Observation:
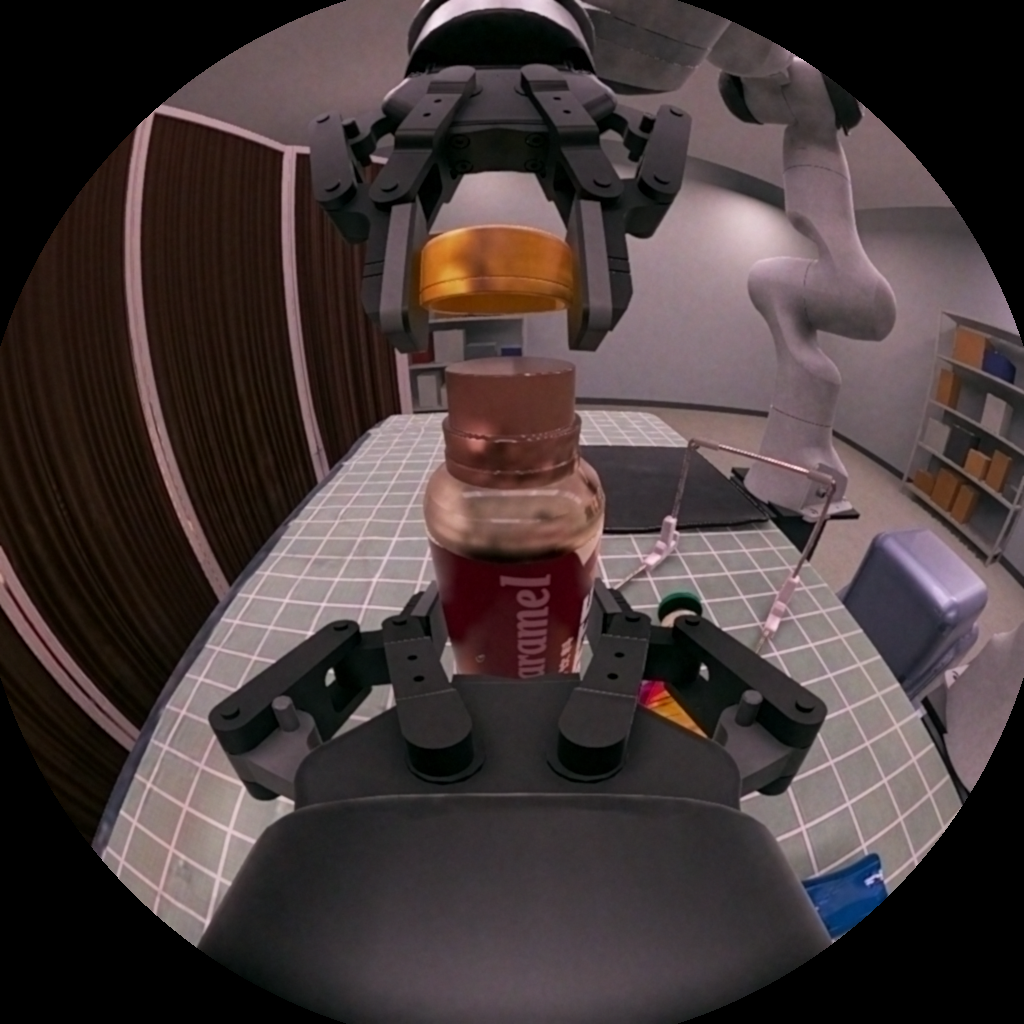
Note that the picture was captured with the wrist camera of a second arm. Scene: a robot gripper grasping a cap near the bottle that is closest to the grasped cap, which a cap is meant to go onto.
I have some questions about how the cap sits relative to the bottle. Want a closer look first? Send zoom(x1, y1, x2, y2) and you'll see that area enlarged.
zoom(370, 160, 620, 410)
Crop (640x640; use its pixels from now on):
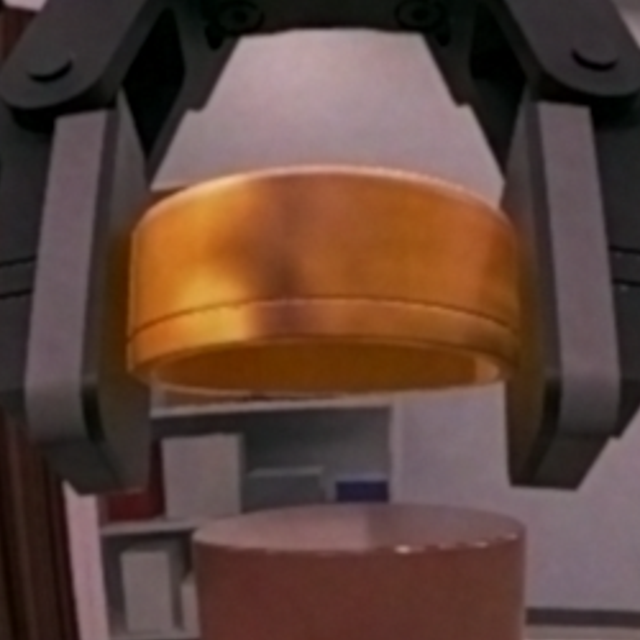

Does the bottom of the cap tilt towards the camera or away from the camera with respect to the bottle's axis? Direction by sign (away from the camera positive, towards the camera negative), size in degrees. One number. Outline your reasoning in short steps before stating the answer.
If it were straight, the cap would be seen about 91° from end-on
It's seen about 99° from end-on
Its back end leans 99 - 91 = 8° away from the camera, so its bottom points towards the camera
Answer: -8

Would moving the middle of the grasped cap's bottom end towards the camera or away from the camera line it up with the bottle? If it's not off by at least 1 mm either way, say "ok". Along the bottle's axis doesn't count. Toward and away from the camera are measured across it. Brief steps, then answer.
Bottom at (324, 372), bottle at (358, 520)
Gap along the axis ≈ 15.7 mm
Pushed straight on, it lands at (327, 517)
Its miss has a component of 3.7 px away from the camera
Scale that way ≈ 1.24 px/mm
Offset = 3.7 / 1.24 = 3.0 mm
Answer: towards

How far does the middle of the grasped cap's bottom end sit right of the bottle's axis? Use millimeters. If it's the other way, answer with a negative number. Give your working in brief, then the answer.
Bottom at (324, 372), bottle at (358, 520)
Gap along the axis ≈ 15.7 mm
Pushed straight on, it lands at (327, 517)
Its miss has a component of 31.0 px left
Scale that way ≈ 9.61 px/mm
Offset = 31.0 / 9.61 = 3.2 mm
Answer: -3.2

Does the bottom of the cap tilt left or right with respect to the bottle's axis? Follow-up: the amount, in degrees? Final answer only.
left, 1 deg
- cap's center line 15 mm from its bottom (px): (324, 238)
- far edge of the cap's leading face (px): (326, 396)
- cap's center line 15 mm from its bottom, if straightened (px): (321, 234)
